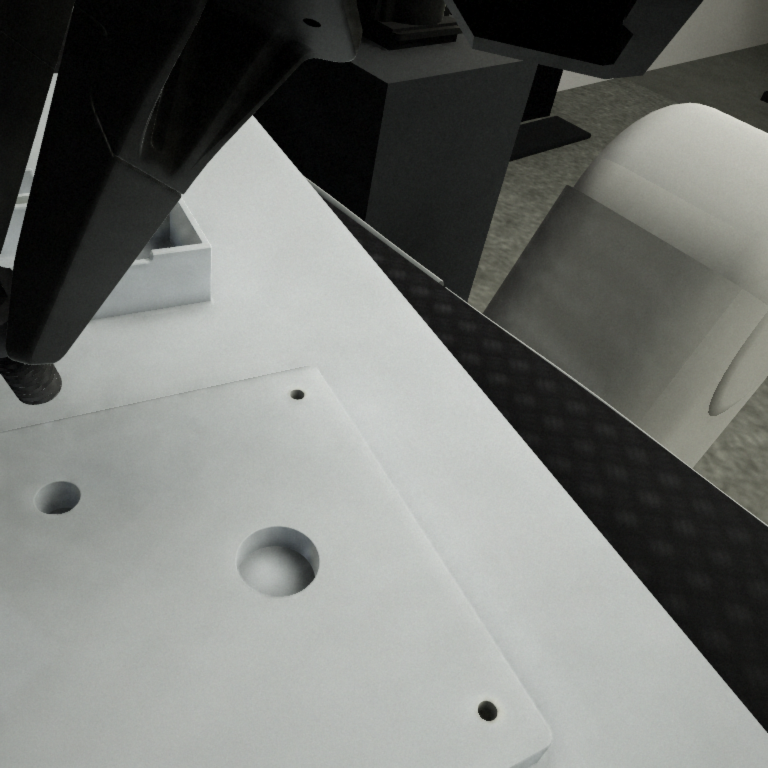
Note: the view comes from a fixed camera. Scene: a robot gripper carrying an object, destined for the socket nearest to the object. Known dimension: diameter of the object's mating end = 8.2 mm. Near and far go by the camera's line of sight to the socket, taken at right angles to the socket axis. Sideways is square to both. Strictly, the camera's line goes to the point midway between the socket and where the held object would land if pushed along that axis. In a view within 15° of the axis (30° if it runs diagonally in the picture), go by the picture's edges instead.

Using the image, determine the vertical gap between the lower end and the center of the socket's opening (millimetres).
31.7 mm
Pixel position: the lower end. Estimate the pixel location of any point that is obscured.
[39, 387]
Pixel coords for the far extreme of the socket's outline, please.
[54, 481]
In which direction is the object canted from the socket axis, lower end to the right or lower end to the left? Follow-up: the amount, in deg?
right, 11°
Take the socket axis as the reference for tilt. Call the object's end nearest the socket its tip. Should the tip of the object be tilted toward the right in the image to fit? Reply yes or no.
no
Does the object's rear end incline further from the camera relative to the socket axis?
no
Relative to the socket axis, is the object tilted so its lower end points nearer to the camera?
no
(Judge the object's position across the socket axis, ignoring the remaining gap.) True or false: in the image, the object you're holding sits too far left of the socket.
False
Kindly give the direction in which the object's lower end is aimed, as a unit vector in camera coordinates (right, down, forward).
[-0.09, 0.50, 0.86]
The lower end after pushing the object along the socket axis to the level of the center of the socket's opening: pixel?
[60, 494]
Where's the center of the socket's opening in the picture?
[57, 497]
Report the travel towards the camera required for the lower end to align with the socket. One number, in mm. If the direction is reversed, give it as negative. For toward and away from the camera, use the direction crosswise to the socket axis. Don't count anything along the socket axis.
+0.4
